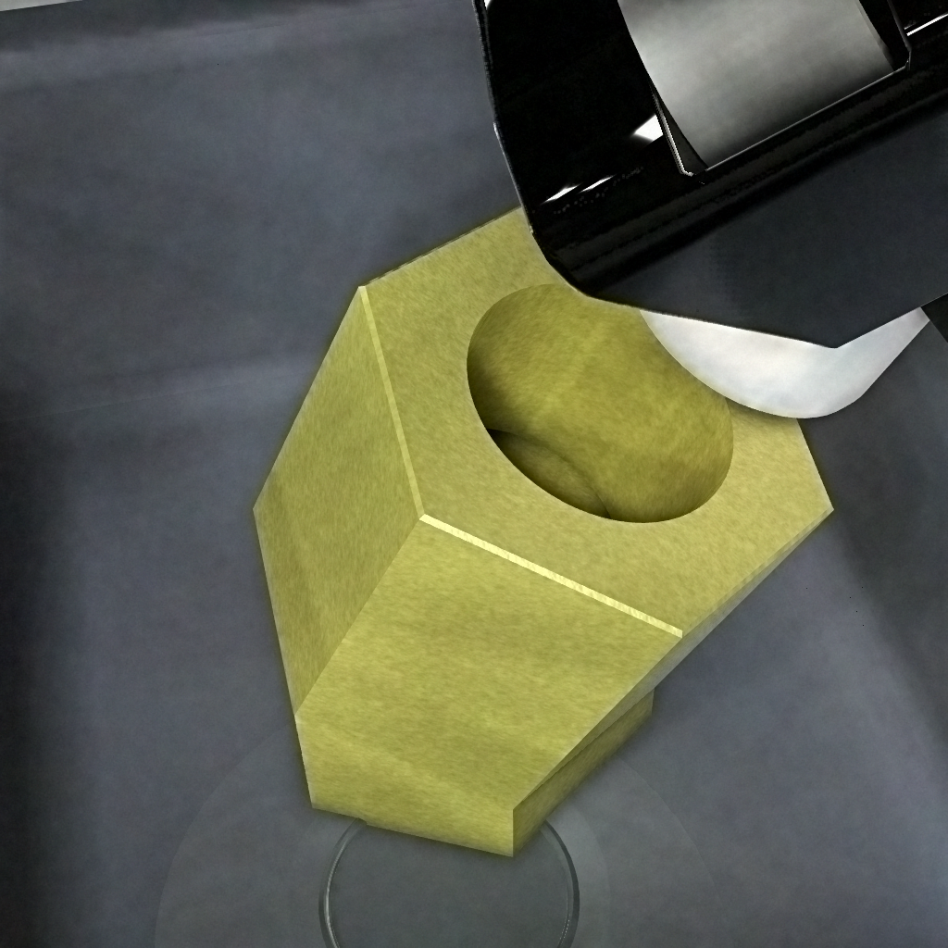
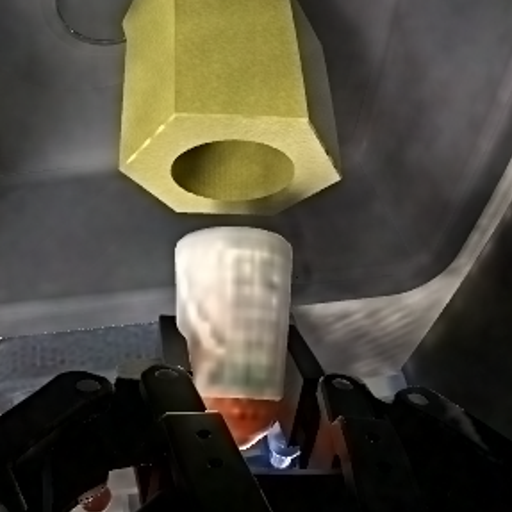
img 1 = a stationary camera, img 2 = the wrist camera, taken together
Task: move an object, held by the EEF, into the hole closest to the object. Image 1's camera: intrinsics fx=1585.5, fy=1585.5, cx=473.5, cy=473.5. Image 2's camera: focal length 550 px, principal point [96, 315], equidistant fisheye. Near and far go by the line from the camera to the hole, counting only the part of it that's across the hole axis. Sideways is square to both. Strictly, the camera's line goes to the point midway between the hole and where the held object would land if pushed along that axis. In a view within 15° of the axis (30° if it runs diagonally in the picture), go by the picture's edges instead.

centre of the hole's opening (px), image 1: [603, 397]
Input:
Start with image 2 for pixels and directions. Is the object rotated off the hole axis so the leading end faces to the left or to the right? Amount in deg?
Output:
right, 1.0°
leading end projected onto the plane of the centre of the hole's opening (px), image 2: [232, 190]
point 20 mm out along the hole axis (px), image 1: [675, 298]
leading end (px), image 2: [233, 243]
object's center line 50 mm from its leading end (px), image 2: [228, 413]
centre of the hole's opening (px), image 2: [232, 173]
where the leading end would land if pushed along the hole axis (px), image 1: [674, 392]
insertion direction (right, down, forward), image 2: [0.07, -0.97, 0.24]
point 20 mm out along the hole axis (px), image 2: [234, 235]
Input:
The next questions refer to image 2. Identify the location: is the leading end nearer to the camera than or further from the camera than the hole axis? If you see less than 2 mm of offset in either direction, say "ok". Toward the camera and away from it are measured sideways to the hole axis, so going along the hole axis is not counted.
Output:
further
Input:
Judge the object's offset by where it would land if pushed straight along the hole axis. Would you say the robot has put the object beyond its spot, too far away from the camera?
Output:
Yes
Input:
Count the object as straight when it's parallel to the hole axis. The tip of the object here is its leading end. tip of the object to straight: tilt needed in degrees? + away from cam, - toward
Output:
+3.6°
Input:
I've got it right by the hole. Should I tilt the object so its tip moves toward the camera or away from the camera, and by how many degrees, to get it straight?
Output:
Tip away from the camera, 3.6°
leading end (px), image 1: [742, 306]
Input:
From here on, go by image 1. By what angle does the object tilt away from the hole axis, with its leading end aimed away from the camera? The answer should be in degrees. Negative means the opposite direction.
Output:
-2.2
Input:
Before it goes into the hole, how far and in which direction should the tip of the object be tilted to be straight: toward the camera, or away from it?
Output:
2.2° away from the camera
